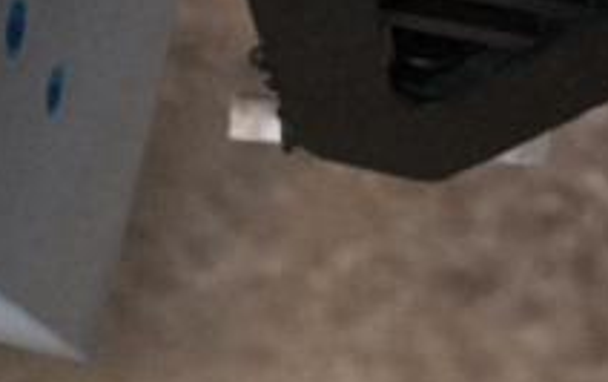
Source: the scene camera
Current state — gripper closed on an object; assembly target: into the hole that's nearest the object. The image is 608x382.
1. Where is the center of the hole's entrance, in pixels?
(55, 88)
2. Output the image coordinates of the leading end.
(230, 114)
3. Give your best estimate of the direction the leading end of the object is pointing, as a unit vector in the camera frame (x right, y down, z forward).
[-0.99, -0.10, 0.08]
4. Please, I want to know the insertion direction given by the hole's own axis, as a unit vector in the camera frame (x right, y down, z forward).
[-0.96, -0.23, 0.15]
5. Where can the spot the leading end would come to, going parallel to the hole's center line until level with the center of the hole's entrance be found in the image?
(61, 81)
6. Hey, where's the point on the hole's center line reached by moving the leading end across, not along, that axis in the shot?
(225, 122)
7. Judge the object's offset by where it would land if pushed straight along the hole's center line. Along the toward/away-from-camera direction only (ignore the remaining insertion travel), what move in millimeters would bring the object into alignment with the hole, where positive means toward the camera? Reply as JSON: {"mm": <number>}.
{"mm": 2.1}
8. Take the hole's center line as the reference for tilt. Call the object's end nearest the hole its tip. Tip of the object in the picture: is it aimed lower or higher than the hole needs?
lower
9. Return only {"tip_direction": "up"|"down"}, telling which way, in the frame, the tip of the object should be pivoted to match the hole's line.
{"tip_direction": "up"}
